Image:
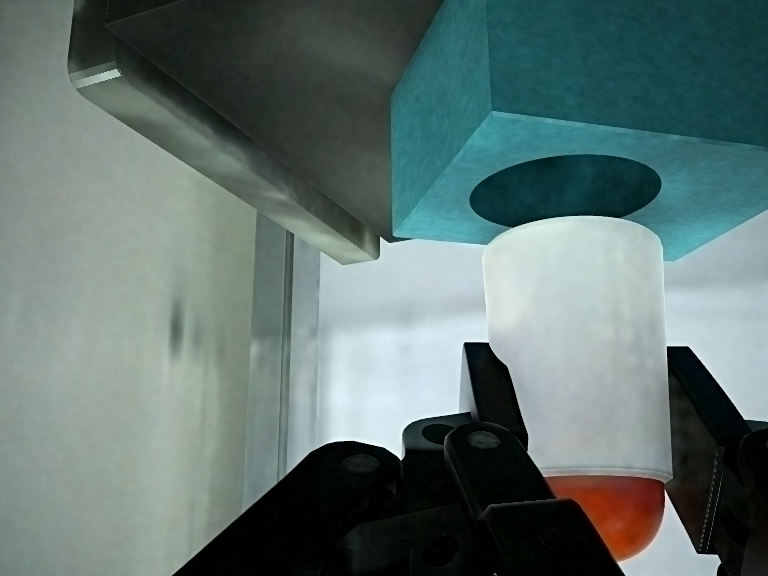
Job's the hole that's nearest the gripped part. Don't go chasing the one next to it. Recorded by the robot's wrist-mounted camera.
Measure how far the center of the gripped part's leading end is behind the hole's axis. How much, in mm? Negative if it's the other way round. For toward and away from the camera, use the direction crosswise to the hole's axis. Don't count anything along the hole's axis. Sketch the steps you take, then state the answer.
Leading end at (570,248), hole at (563,196)
Gap along the axis ≈ 10.9 mm
Pushed straight in, it lands at (566,197)
Its miss has a component of 1.3 px away from the viewer
Scale that way ≈ 1.94 px/mm
Offset = 1.3 / 1.94 = 0.7 mm
Answer: 0.7
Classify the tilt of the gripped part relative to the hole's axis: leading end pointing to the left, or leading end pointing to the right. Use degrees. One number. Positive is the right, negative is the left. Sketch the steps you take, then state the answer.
Leading end at (570,248)
30 mm back along its center line: (578,398)
If it were straight, that would be at (582,399)
The difference has a component of 3.0 px to the left
At about 5.5 px/mm, that's 3.0 / 5.5 = 0.5 mm
Its back end leans asin(0.5 / 30) = 1° that way, so its leading end points to the right
Answer: 1
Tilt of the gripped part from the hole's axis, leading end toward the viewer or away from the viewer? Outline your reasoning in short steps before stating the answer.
If it were straight, the gripped part would be seen about 71° from end-on
It's seen about 69° from end-on
Its back end leans 71 - 69 = 2° toward the viewer, so its leading end points away from the viewer
Answer: away
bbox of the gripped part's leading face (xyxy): [482, 212, 661, 277]
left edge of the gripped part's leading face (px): (482,254)
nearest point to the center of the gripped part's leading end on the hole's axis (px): (567,247)
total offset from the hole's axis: 0.8 mm
